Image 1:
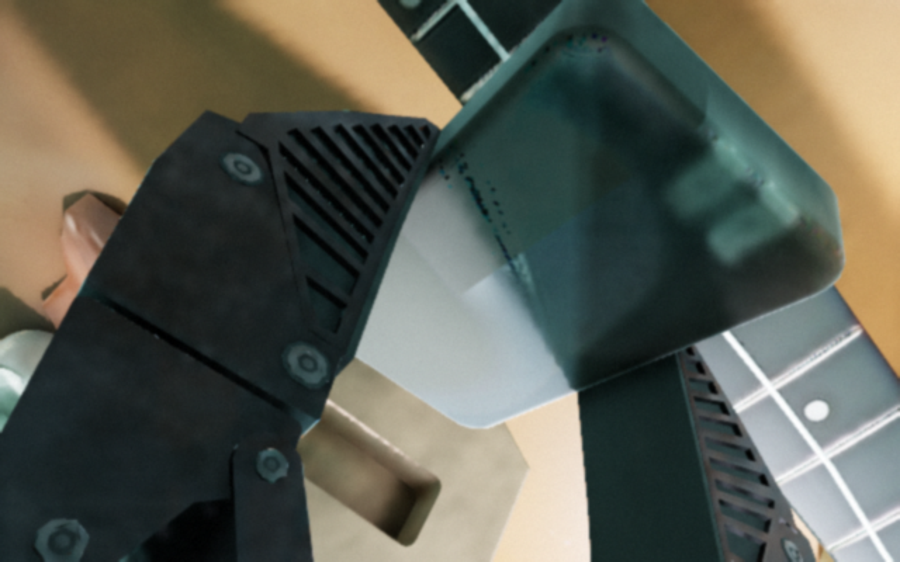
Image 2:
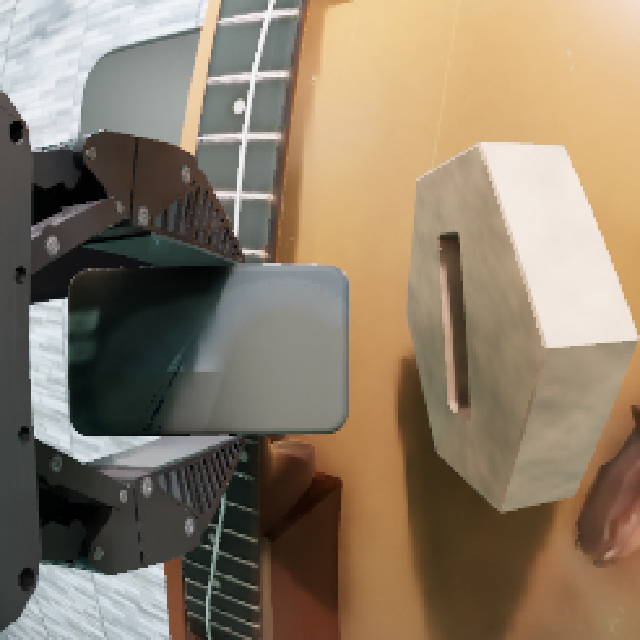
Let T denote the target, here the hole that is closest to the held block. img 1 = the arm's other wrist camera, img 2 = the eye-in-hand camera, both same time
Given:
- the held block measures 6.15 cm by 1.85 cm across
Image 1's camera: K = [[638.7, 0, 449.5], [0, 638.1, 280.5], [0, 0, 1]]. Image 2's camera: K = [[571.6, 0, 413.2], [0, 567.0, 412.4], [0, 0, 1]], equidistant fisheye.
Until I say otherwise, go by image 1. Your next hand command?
Swing the held block's rear end 7° left, pivoting on its leading end. Twist it 7° clockwise, as seen from its rear end. Move the held block 2.6 mm left and 19.2 mm down in the image. Then push it straight in.
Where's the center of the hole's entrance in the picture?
[339, 452]
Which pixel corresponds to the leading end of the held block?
[395, 351]
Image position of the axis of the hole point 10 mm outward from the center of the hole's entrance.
[350, 444]
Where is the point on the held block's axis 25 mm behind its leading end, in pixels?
[446, 317]
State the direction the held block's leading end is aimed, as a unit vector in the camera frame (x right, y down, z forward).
[-0.55, 0.41, 0.73]
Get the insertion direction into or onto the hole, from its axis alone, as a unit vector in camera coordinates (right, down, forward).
[-0.44, 0.44, 0.78]
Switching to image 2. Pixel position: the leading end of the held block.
[347, 349]
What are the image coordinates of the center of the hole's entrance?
[454, 325]
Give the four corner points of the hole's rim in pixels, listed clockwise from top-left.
[437, 234], [459, 229], [471, 423], [449, 408]
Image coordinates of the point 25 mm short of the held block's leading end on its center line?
[279, 349]
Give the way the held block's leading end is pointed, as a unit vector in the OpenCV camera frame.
[0.98, -0.01, 0.21]
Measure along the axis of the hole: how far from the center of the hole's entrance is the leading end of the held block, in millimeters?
35.9 mm
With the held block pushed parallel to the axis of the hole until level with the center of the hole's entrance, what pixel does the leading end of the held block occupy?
[439, 339]
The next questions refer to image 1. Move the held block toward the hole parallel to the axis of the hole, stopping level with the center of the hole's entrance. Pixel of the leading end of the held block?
[352, 392]
